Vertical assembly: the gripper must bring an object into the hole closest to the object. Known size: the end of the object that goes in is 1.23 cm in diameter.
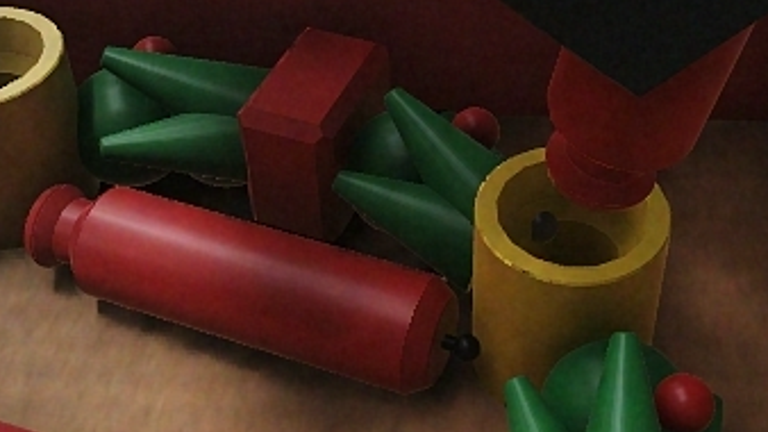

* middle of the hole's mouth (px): (573, 209)
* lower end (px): (596, 174)
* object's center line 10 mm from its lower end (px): (622, 112)
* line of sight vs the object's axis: 43°
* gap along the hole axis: 13.7 mm
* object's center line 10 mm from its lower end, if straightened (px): (604, 103)
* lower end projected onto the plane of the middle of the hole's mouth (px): (587, 259)
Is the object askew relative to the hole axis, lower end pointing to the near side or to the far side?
far side
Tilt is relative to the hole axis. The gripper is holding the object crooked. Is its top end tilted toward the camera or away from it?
toward
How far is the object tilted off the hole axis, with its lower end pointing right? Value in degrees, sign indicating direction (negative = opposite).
-11
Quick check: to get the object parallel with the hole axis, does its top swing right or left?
left
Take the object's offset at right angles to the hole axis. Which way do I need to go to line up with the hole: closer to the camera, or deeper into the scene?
Deeper into the scene.
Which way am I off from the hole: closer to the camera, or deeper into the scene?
Closer to the camera.
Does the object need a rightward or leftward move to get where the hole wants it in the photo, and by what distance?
Leftward, 2.2 mm
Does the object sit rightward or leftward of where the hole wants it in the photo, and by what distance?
Rightward, 2.2 mm
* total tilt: 12°
